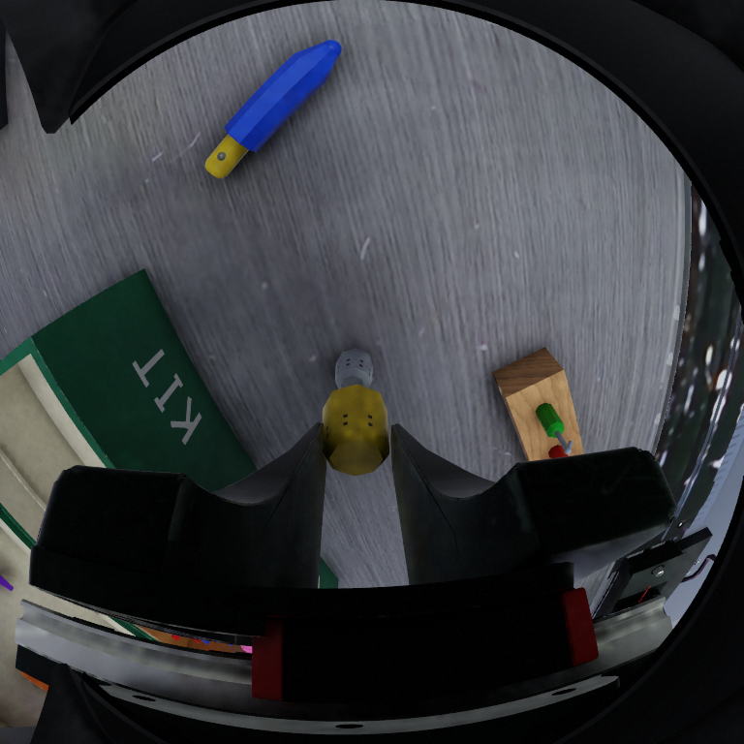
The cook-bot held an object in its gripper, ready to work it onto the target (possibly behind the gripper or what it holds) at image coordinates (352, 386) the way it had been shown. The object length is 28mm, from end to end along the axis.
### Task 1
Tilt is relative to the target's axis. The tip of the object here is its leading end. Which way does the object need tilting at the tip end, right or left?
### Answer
Right

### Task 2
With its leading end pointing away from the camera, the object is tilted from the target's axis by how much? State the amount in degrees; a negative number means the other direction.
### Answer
-4.6

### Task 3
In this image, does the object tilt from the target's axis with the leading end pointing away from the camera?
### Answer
no

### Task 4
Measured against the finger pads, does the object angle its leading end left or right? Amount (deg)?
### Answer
0.2 degrees left
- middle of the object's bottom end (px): (355, 409)
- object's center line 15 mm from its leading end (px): (355, 434)
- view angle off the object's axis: 39.8 degrees
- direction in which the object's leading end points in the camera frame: [-0.05, -0.56, 0.83]
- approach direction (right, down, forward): [0.01, -0.49, 0.87]
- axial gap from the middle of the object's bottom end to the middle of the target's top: 18.4 mm
